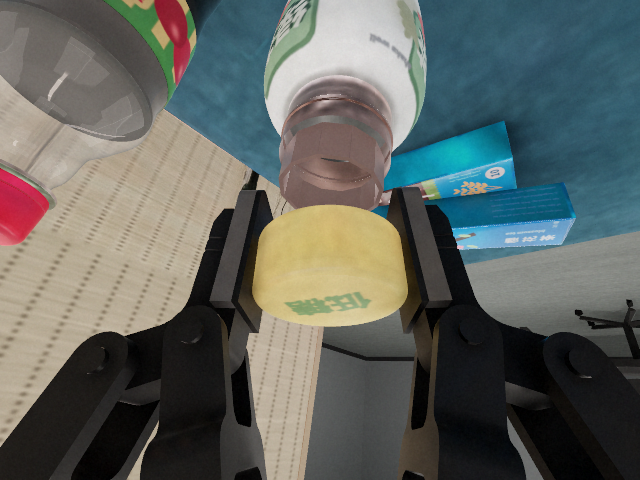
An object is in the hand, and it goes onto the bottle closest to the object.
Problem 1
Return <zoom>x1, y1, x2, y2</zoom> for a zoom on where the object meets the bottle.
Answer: <zoom>170, 60, 450, 340</zoom>
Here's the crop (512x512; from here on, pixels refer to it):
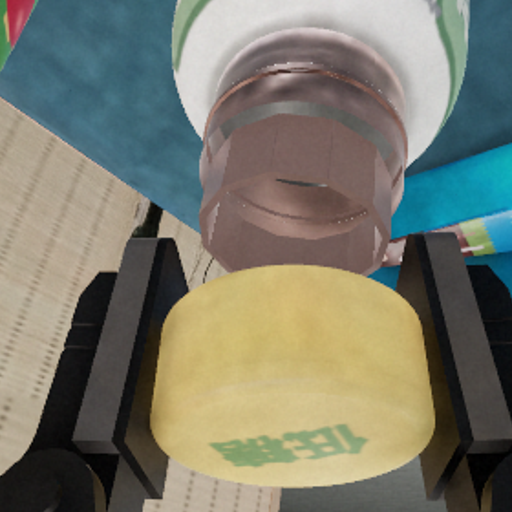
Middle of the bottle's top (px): [292, 242]
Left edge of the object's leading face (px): [163, 341]
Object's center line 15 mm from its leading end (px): [291, 434]
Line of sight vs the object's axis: 58 degrees
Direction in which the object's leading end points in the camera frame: [0.01, -0.83, 0.55]
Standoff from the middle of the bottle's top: 21.9 mm
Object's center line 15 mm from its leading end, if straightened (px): [280, 437]
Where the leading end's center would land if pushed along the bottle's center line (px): [304, 236]
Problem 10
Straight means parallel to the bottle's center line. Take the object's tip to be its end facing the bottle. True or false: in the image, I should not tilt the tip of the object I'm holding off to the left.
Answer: True
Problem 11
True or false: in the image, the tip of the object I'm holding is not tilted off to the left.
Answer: False
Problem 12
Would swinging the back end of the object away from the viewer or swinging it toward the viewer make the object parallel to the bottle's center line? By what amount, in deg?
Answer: Away, 5 degrees
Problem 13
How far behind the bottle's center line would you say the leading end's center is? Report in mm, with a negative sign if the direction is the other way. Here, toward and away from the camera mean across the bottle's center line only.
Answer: -2.0
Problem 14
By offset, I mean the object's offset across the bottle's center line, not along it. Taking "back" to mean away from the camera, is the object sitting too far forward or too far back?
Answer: too far forward
